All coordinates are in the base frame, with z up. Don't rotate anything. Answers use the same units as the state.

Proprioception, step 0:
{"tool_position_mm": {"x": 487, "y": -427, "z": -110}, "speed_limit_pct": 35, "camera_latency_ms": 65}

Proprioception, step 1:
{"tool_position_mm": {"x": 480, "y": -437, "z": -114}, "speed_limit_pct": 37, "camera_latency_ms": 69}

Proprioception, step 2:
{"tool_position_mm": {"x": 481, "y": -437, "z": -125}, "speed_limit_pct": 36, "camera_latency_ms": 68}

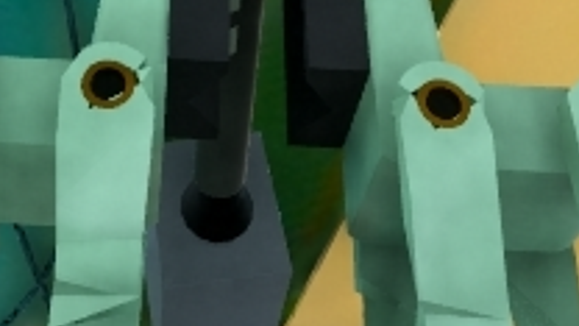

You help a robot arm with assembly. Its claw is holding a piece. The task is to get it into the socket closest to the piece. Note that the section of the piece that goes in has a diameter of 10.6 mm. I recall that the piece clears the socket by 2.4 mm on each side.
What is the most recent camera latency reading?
68 ms

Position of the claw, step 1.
{"x": 480, "y": -437, "z": -114}

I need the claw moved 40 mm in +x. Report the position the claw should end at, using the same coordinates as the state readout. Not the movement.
{"x": 521, "y": -437, "z": -125}
